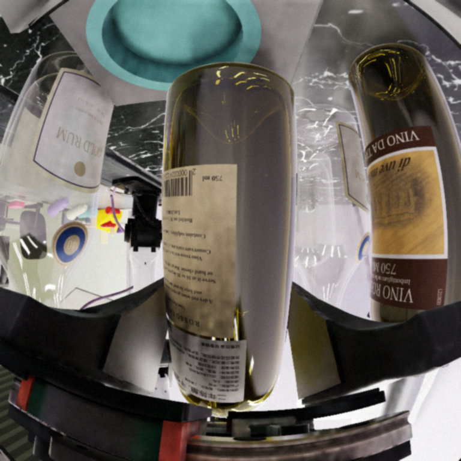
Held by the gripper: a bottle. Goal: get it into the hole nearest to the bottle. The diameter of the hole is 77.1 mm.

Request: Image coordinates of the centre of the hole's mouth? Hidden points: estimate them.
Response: [170, 40]

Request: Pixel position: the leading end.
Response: [231, 93]

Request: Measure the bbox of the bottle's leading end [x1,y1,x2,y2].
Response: [171, 59, 290, 114]

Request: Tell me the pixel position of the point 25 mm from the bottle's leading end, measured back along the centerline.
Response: [230, 129]

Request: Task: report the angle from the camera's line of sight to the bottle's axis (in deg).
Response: 62

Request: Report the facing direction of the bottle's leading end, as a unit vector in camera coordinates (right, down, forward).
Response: [0.02, -0.99, -0.11]

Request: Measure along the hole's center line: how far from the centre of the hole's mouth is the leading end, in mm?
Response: 15 mm

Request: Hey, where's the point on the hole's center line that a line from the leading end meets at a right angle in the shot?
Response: [166, 57]

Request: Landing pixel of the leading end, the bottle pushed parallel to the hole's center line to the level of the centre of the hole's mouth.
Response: [231, 76]

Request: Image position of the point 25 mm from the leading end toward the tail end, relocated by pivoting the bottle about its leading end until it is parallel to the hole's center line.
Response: [230, 126]

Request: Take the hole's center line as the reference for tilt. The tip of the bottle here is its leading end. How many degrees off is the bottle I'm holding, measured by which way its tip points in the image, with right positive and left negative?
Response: -2°

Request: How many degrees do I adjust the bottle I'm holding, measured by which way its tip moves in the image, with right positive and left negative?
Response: 2°

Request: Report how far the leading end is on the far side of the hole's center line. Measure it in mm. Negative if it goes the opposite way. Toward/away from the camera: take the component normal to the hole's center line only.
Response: 27

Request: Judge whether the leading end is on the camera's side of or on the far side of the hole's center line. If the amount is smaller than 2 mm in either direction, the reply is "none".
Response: far side

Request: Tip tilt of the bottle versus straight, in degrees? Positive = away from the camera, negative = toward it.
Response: -10°

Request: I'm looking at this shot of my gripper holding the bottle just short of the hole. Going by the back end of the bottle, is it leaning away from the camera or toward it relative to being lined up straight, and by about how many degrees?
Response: Away from the camera, 10°
